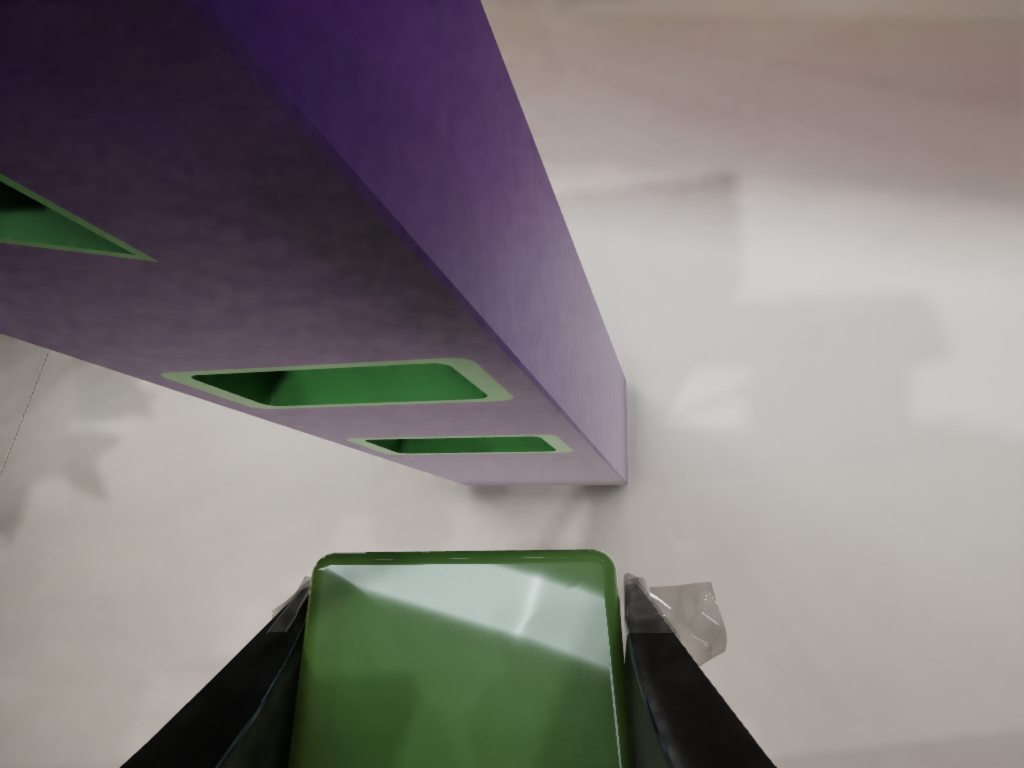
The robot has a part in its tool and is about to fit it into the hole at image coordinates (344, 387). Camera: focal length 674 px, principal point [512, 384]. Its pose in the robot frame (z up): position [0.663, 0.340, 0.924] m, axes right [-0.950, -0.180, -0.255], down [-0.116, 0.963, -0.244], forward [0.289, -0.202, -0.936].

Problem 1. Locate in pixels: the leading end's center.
[468, 563]
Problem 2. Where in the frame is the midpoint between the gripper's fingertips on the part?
[471, 622]
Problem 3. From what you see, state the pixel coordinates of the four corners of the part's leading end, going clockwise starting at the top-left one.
[314, 549], [613, 545], [597, 575], [348, 578]
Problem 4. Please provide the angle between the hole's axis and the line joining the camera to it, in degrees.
77
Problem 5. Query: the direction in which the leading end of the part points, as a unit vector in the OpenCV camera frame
[-0.01, -0.89, 0.45]
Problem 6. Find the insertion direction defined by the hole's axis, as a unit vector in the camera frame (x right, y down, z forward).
[0.02, -0.97, 0.25]
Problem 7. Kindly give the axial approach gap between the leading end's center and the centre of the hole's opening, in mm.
28.9
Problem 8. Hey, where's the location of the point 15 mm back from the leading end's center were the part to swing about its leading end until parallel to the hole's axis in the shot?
[464, 665]
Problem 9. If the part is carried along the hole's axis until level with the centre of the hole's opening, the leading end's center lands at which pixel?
[475, 385]
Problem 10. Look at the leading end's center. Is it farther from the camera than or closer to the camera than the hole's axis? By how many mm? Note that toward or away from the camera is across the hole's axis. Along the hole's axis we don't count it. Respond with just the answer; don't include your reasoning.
7.1 mm closer
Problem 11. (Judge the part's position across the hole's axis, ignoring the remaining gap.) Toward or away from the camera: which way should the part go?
Away from the camera
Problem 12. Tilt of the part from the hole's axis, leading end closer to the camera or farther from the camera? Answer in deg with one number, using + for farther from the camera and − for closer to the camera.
13
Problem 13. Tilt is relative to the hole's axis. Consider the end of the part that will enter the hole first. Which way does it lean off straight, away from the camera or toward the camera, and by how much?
Away from the camera, 13°
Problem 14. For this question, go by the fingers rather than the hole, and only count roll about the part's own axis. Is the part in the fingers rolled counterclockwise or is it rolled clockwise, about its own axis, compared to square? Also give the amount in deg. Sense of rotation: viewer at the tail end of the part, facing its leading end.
2° clockwise
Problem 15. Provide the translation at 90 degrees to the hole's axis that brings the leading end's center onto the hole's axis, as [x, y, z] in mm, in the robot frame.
[22.7, 3.7, 2.5]
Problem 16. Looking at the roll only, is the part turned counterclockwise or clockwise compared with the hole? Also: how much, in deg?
14° clockwise
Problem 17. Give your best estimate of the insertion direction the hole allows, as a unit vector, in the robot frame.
[0.16, -0.99, 0.00]
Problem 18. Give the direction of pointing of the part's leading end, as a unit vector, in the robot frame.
[0.24, -0.95, -0.20]
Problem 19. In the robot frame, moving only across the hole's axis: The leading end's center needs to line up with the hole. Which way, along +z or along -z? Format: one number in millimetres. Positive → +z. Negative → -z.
2.5
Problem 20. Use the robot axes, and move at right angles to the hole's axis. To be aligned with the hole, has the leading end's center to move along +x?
yes
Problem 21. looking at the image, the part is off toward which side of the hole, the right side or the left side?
the right side
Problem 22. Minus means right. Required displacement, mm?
22.0 mm
